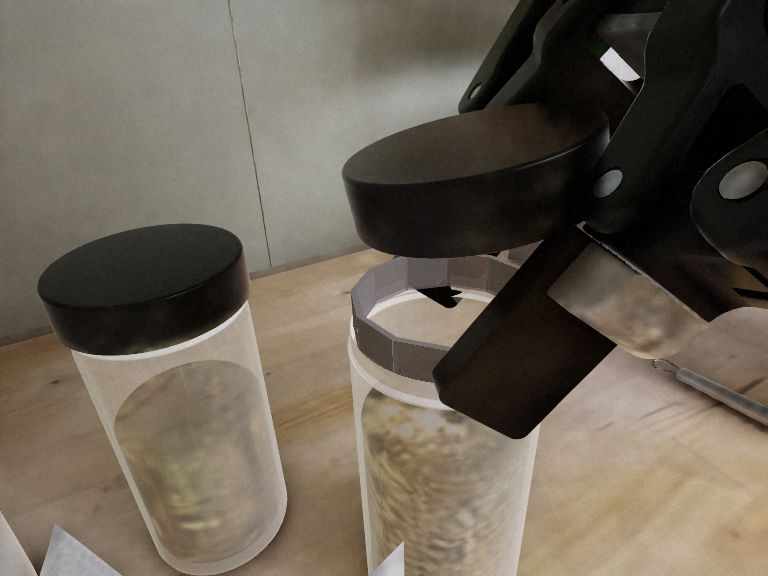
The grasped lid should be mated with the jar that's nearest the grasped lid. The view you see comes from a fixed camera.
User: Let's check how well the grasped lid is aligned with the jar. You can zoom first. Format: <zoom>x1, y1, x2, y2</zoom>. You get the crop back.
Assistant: <zoom>280, 60, 660, 440</zoom>
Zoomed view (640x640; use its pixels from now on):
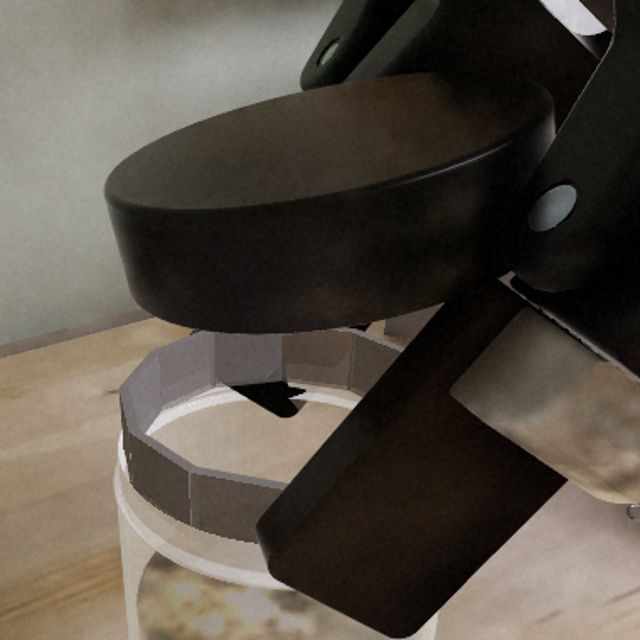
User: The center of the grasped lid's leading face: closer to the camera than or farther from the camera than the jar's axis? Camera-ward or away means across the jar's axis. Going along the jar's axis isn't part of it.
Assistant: farther
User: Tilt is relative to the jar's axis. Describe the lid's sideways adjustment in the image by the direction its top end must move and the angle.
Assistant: Right, 11.5°
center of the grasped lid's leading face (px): (329, 238)
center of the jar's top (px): (285, 388)
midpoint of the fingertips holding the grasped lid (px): (264, 477)
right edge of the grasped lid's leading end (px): (551, 202)
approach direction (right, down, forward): [0.03, 0.87, 0.49]
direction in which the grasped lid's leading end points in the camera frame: [0.23, 0.85, 0.47]
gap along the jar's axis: 0.0202 m
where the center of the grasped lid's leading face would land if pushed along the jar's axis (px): (320, 381)
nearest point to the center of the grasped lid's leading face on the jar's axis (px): (291, 243)
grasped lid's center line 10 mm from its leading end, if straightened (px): (334, 156)
